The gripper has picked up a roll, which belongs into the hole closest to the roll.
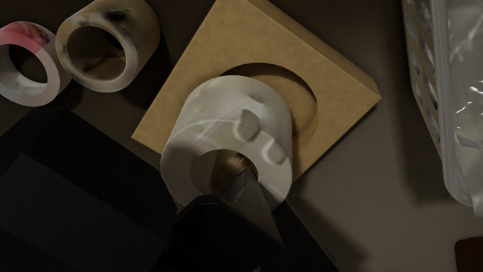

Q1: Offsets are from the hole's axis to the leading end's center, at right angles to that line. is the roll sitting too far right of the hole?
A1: no
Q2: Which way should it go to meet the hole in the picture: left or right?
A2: Right
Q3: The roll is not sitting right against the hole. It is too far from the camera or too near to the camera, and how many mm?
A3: Too far from the camera, by 3.2 mm.
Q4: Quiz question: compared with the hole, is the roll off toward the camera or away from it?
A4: Away from it
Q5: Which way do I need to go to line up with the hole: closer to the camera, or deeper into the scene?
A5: Closer to the camera.
